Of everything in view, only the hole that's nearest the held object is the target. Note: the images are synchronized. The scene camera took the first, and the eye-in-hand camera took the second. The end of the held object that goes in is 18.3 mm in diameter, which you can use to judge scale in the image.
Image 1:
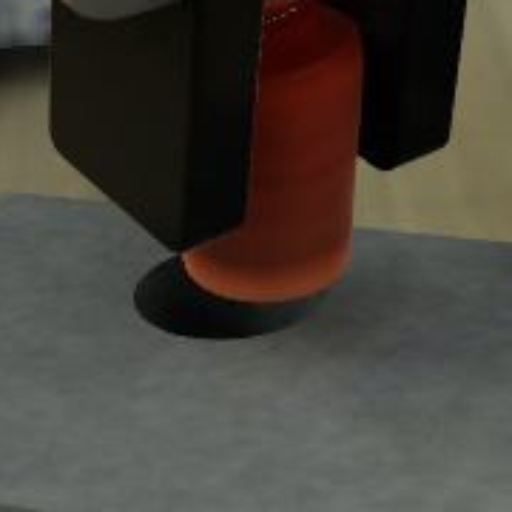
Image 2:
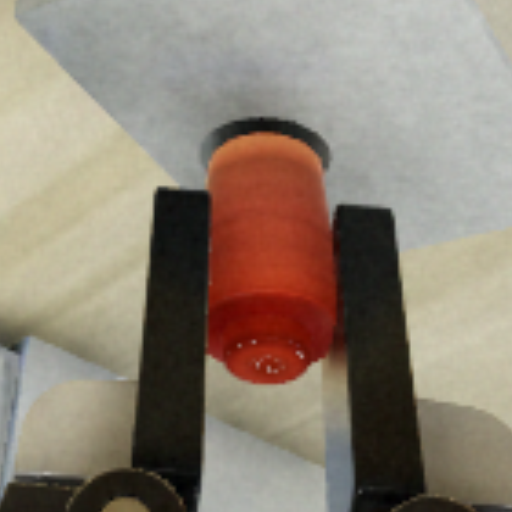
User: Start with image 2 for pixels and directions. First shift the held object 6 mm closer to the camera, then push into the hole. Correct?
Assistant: No. That move goes the wrong way. Swing the held object's tail end 3.9° farther from the camera, pivoting on its leading end. Move the held object 6 mm farther from the camera. Then guide it straight in.

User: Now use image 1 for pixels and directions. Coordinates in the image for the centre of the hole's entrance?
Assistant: [230, 289]

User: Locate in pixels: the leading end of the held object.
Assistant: [266, 259]

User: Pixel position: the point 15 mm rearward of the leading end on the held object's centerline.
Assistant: [260, 121]

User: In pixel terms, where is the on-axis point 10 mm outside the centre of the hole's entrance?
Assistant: [222, 200]

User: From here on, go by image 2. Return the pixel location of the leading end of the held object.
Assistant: [265, 167]

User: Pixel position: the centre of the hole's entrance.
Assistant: [264, 156]

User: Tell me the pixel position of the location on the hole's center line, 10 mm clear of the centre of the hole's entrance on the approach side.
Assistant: [263, 219]

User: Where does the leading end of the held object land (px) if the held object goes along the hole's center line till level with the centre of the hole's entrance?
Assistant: [265, 133]

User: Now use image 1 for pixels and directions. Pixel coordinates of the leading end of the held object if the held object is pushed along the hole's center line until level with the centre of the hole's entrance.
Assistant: [271, 310]

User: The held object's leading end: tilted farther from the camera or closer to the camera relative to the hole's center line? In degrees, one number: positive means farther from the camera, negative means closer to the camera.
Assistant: 3.6

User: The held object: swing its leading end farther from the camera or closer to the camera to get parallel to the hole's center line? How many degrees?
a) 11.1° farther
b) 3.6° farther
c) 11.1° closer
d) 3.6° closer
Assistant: d
